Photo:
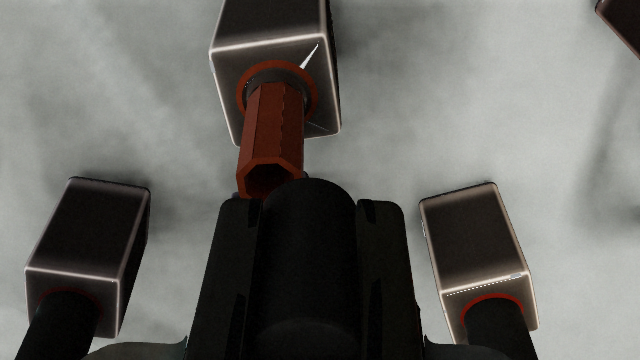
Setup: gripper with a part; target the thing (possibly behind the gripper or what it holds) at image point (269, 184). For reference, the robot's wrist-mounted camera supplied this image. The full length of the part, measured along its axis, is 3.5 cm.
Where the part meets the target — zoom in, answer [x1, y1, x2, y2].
[80, 0, 430, 350]
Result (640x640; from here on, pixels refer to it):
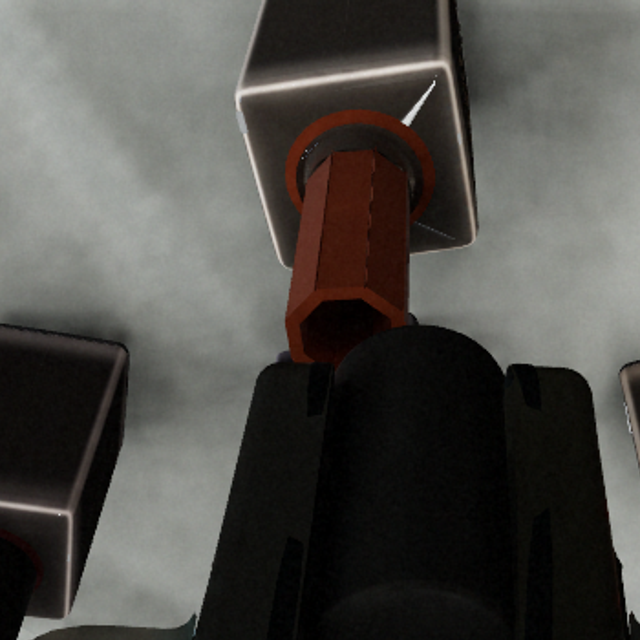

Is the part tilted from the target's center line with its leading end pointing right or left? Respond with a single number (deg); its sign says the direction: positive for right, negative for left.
1

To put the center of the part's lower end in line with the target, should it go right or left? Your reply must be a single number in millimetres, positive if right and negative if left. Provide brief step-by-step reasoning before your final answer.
Leading end at [419, 401], target at [346, 336]
Gap along the axis ≈ 10.1 mm
Pushed straight on, it lands at [419, 336]
Its miss has a component of 72.5 px right
Scale that way ≈ 9.97 px/mm
Offset = 72.5 / 9.97 = 7.3 mm
Final answer: -7.3

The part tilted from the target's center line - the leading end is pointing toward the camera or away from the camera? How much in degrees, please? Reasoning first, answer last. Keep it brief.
If it were straight, the part would be seen about 40° from end-on
It's seen about 33° from end-on
Its back end leans 40 - 33 = 7° toward the camera, so its leading end points away from the camera
Final answer: away, 7 degrees

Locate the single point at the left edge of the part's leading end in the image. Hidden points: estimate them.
[328, 397]

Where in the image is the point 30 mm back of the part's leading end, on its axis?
[417, 630]

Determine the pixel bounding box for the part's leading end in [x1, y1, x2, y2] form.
[329, 323, 509, 474]

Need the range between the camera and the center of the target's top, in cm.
11.8 cm

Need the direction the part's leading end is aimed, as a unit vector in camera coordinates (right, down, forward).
[-0.01, -0.49, 0.87]
